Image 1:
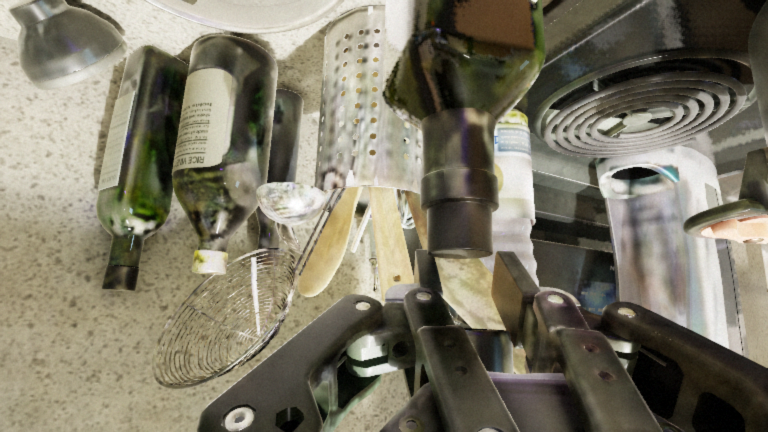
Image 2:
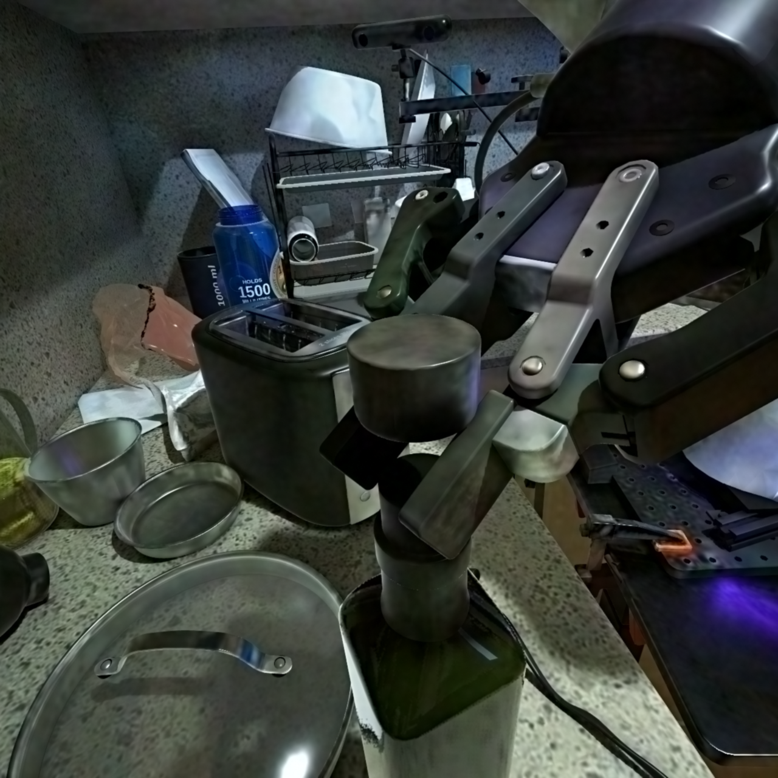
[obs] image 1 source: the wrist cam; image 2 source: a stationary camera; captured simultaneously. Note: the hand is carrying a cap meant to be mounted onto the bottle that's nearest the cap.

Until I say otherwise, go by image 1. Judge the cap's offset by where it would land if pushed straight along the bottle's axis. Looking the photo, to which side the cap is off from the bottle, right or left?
Right
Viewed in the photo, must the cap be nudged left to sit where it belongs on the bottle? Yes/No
Yes
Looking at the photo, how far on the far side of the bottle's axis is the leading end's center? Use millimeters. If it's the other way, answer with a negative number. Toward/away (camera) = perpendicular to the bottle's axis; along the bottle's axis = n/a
4.6
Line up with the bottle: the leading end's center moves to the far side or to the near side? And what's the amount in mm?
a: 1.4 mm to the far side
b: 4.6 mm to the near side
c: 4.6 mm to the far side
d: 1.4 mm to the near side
b
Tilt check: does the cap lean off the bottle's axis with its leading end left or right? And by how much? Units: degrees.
0°
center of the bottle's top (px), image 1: [459, 254]
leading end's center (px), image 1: [469, 329]
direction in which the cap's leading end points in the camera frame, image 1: [0.03, -0.97, 0.24]
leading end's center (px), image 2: [416, 408]
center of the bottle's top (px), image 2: [420, 478]
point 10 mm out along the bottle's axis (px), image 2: [419, 450]
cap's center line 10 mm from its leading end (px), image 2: [414, 372]
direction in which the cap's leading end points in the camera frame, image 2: [0.07, 0.87, 0.49]
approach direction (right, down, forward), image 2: [0.06, 0.87, 0.49]
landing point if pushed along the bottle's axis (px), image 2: [419, 491]
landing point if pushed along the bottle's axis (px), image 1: [467, 256]
